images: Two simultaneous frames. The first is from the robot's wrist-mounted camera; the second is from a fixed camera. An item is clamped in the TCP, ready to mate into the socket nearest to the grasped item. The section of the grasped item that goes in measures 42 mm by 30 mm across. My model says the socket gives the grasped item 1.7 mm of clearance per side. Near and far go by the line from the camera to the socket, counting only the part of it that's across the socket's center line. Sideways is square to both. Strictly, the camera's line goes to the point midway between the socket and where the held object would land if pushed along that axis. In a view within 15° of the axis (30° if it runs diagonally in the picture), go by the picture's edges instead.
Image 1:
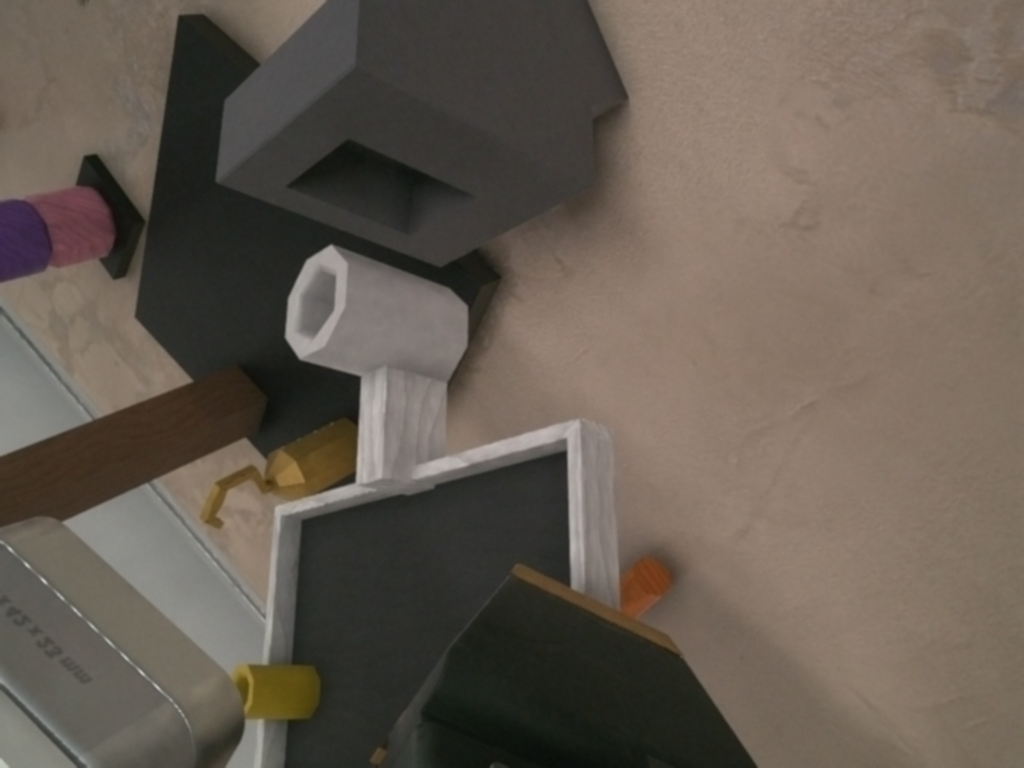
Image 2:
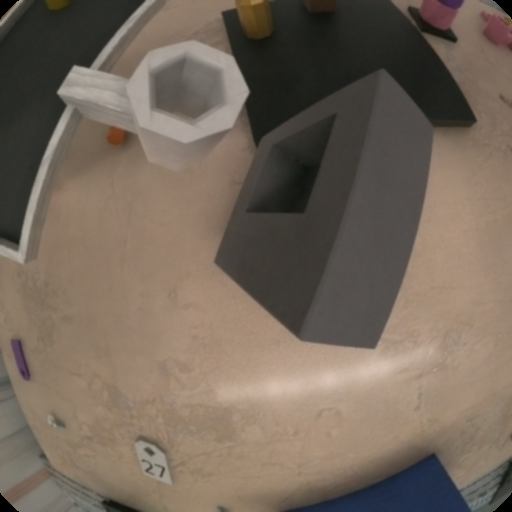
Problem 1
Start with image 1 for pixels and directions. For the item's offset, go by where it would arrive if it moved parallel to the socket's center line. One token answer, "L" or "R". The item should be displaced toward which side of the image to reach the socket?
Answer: L

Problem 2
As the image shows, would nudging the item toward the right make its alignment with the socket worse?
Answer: Yes

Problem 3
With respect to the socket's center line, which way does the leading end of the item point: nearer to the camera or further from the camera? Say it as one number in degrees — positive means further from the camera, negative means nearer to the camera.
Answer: 0

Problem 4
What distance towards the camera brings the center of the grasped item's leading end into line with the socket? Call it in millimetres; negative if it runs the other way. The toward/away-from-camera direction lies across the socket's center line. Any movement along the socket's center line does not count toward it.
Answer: 4.7

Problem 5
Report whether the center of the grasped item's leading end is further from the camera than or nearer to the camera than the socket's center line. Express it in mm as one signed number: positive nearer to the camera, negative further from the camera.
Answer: -4.7

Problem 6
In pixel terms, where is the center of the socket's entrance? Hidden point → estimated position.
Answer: (382, 191)

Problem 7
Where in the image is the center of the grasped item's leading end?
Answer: (380, 274)

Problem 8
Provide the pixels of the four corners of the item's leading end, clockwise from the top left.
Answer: (303, 261), (333, 242), (453, 287), (421, 302)

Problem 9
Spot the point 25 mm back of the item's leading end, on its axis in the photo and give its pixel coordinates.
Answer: (377, 354)

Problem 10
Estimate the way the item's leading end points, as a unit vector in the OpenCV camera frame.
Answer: [0.00, -0.95, 0.33]

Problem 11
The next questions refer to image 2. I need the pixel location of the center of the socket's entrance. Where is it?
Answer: (283, 169)

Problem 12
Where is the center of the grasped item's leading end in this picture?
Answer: (221, 132)

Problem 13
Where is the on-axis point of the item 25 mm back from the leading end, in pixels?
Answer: (154, 105)

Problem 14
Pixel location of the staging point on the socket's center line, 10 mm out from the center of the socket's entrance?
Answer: (259, 156)

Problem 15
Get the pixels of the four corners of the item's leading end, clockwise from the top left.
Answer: (252, 87), (230, 132), (202, 163), (216, 132)

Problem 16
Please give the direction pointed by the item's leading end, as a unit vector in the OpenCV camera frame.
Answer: [0.86, 0.30, 0.41]

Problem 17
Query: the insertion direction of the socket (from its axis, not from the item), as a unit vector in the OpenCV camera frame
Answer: [0.86, 0.31, 0.40]

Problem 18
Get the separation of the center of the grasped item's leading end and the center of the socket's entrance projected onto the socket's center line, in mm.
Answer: 24.6 mm

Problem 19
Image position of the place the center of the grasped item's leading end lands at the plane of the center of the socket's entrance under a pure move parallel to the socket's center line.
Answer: (282, 162)

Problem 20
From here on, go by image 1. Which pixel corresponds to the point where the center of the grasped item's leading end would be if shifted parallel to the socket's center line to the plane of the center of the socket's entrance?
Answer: (384, 199)
